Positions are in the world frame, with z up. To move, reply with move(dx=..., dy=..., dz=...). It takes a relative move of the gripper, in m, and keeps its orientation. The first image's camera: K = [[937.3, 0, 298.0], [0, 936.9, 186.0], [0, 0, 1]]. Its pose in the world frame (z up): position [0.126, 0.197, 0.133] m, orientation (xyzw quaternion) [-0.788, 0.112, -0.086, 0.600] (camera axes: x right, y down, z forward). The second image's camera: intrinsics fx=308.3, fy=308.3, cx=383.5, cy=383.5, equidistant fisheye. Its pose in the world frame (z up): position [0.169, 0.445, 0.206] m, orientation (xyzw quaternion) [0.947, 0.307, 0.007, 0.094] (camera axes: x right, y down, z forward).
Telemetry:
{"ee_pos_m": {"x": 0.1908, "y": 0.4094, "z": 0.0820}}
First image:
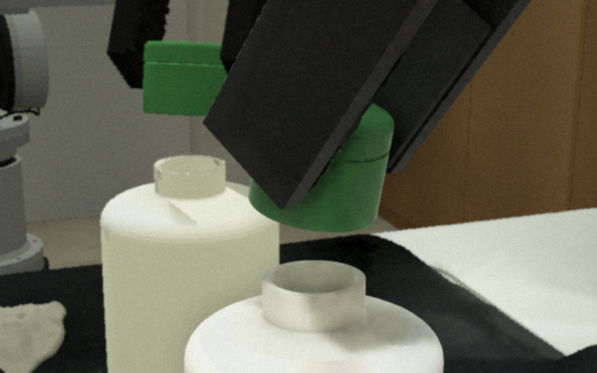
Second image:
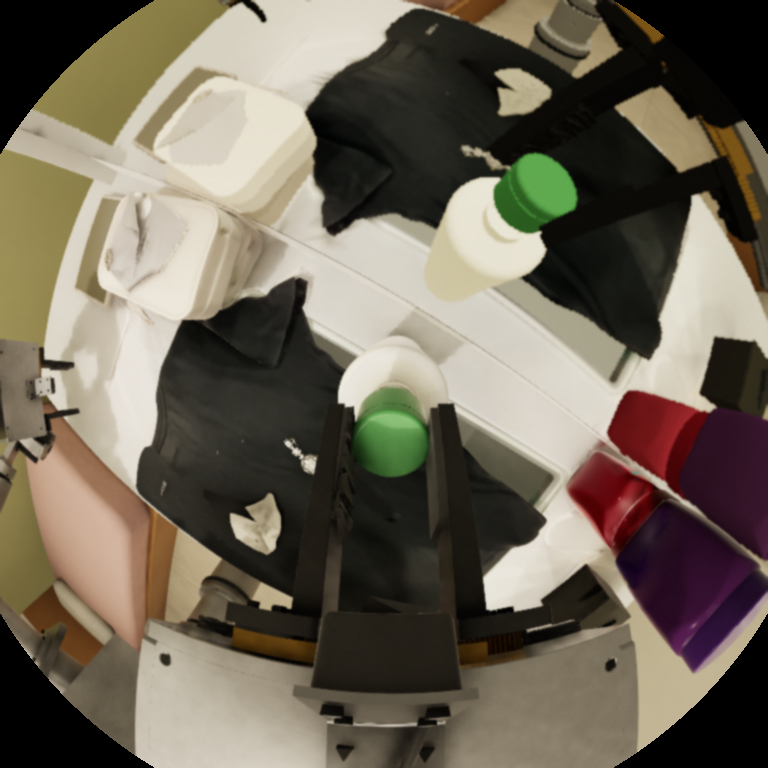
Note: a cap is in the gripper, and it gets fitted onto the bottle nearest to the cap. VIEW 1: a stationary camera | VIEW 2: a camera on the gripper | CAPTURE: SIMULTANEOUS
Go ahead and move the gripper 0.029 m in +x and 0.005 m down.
move(dx=0.0290, dy=0.0000, dz=-0.0050)
